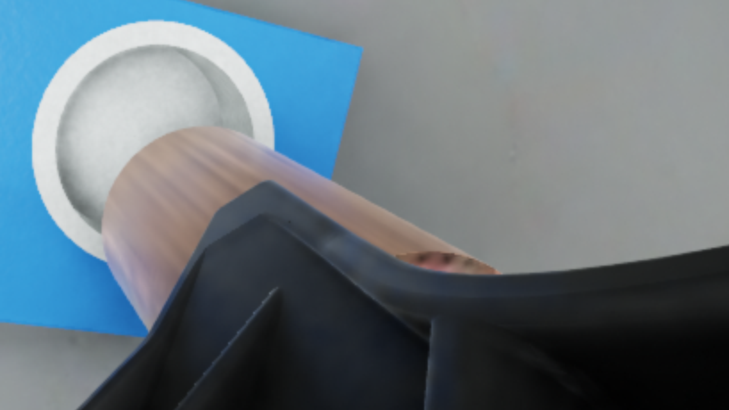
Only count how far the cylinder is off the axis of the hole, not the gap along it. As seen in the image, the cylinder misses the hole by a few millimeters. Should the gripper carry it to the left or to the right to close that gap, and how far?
To the left, 7 mm

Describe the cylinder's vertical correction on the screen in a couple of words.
Move it up
